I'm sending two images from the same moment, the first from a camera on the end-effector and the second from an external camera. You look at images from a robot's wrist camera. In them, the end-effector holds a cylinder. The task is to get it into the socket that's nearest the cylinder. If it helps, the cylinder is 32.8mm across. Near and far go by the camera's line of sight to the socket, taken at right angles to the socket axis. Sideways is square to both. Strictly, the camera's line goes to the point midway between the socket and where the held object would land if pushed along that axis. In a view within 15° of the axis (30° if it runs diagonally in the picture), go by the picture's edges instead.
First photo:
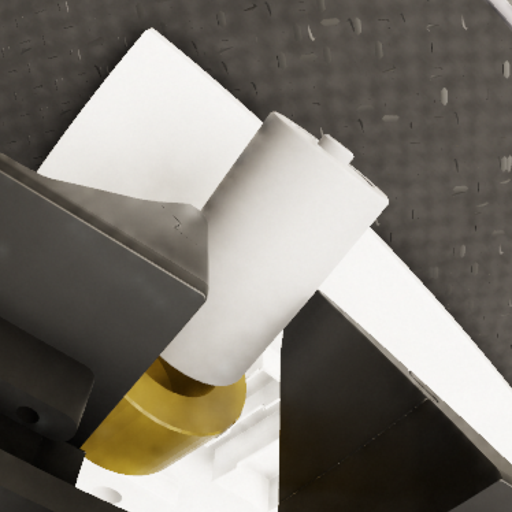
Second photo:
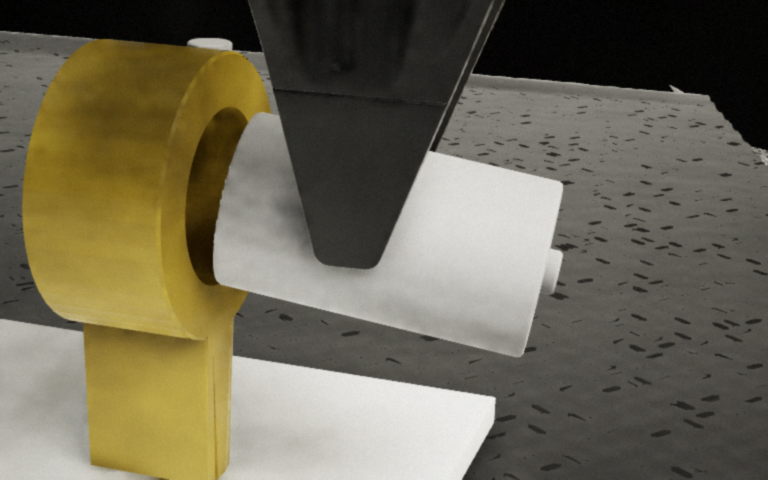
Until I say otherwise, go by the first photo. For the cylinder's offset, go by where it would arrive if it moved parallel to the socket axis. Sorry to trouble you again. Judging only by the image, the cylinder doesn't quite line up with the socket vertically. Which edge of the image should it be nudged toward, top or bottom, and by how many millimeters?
Top, 3 mm
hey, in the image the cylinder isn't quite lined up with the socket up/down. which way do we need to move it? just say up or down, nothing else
up
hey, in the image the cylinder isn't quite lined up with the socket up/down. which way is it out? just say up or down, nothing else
down
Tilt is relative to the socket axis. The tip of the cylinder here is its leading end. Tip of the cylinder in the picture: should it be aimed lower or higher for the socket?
higher
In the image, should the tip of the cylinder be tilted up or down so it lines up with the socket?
up
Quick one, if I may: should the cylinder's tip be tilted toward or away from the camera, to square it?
Away
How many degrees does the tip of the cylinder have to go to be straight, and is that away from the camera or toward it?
5°, away from the camera
